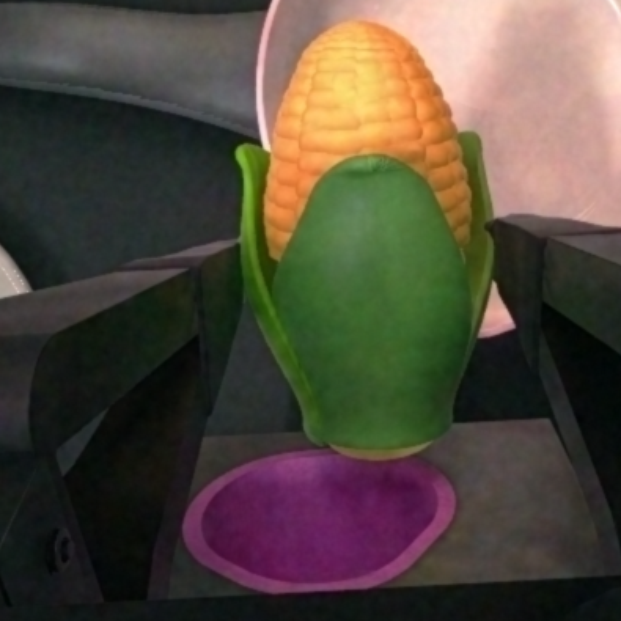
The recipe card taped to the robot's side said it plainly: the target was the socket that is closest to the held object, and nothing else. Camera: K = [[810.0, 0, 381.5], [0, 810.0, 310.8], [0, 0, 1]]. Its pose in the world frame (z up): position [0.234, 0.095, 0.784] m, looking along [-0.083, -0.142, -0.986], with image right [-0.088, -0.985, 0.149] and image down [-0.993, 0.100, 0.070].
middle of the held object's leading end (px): (381, 433)
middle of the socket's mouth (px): (321, 507)
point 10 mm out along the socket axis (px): (317, 462)
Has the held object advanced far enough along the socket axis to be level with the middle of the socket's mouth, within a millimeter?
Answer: no
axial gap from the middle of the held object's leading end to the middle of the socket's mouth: 12 mm
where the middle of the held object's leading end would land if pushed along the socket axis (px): (384, 486)
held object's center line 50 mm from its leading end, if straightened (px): (367, 184)
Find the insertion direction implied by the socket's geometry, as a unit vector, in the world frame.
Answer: [-0.97, 0.00, -0.25]
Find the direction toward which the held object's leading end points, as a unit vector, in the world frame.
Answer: [-0.97, 0.00, -0.25]
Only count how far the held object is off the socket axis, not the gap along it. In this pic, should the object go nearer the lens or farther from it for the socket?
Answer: Nearer
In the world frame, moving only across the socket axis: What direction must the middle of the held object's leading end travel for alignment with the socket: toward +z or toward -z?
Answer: +z
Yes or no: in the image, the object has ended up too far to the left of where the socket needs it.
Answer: No
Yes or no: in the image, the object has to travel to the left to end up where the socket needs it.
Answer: Yes
